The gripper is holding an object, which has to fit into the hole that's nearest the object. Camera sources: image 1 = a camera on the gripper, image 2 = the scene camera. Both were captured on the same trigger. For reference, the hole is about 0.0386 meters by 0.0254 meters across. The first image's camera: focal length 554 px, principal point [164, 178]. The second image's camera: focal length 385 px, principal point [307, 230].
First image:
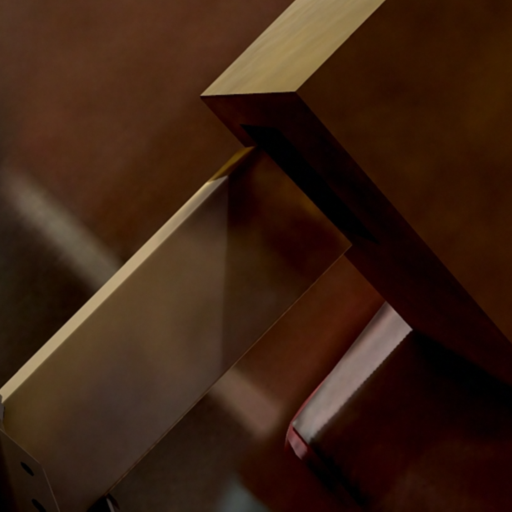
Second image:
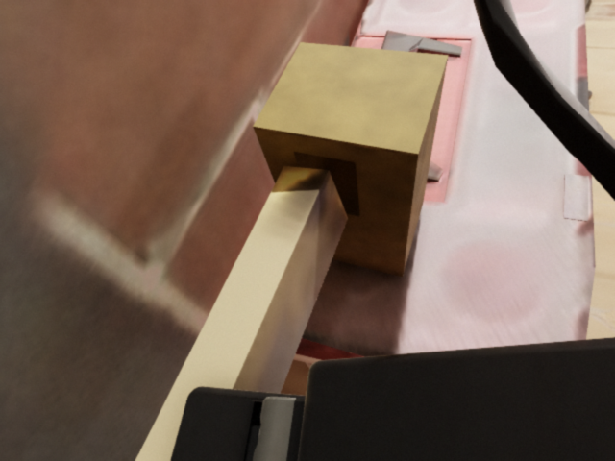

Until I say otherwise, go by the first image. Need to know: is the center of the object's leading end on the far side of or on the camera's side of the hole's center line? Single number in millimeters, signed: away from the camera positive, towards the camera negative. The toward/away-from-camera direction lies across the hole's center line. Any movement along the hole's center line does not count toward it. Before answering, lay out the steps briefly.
The first image: leading end at [294, 193], hole at [306, 181]
The second image: leading end at [318, 193], hole at [329, 186]
Let g be the gap along the axis, d the offset away from the first image's camera, and s the offset to the right in the first image
s ≈ -0.2 mm
In the first image it looks 4.3 mm out along the axis: 0.98 g + 0.22 d = 4.3
In the second image it looks -3.3 mm across the axis (right is positive): -0.72 d + 0.69 s = -3.3
Solving: g = 3.4 mm, d = 4.4 mm
Final answer: 4.4

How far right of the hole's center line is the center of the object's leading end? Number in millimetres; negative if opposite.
-0.2

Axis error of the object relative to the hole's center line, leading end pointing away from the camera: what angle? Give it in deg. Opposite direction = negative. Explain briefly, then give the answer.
If it were straight, the object would be seen about 79° from end-on
It's seen about 80° from end-on
Its back end leans 80 - 79 = 1° away from the camera, so its leading end points towards the camera
Final answer: -1

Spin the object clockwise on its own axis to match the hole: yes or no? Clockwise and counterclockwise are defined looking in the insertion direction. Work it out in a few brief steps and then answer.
Across its leading end, its midline runs from [249, 146] to [338, 238]
Matched to the hole, that would run from [252, 146] to [333, 236]
So it's rolled about 10° counterclockwise
Final answer: yes
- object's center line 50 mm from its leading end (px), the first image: [154, 332]
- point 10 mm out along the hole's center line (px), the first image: [278, 210]
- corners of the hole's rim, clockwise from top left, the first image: [238, 123], [277, 128], [382, 245], [328, 222]
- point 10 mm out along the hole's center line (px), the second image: [321, 205]
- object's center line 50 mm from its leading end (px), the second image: [271, 298]
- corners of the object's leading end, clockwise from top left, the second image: [284, 165], [329, 169], [348, 218], [309, 212]
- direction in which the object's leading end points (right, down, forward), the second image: [0.36, -0.83, 0.43]
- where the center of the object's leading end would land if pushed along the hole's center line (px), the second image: [320, 187]
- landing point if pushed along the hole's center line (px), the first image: [303, 183]

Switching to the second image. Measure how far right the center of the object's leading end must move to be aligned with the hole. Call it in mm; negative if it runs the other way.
3.3
